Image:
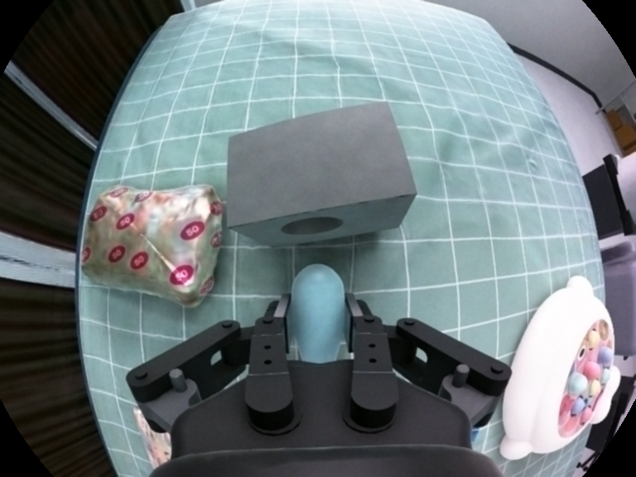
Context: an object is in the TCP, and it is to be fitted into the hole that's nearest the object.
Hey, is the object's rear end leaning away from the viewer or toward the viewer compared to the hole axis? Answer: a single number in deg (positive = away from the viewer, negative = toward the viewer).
3

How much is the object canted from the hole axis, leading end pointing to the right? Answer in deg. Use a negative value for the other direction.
6

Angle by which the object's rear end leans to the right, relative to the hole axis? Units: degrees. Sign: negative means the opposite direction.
-6

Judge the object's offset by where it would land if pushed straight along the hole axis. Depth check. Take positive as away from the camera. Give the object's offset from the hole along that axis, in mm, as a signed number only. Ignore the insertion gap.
+5.2

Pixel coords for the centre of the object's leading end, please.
[317, 264]

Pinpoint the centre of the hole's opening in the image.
[312, 226]

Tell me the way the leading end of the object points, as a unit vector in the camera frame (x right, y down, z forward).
[-0.02, -0.99, 0.17]

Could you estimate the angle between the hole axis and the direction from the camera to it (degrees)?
75

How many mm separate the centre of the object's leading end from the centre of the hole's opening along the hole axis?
21.5 mm

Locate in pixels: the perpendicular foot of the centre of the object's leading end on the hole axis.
[316, 263]

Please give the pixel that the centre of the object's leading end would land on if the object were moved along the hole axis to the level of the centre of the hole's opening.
[312, 229]
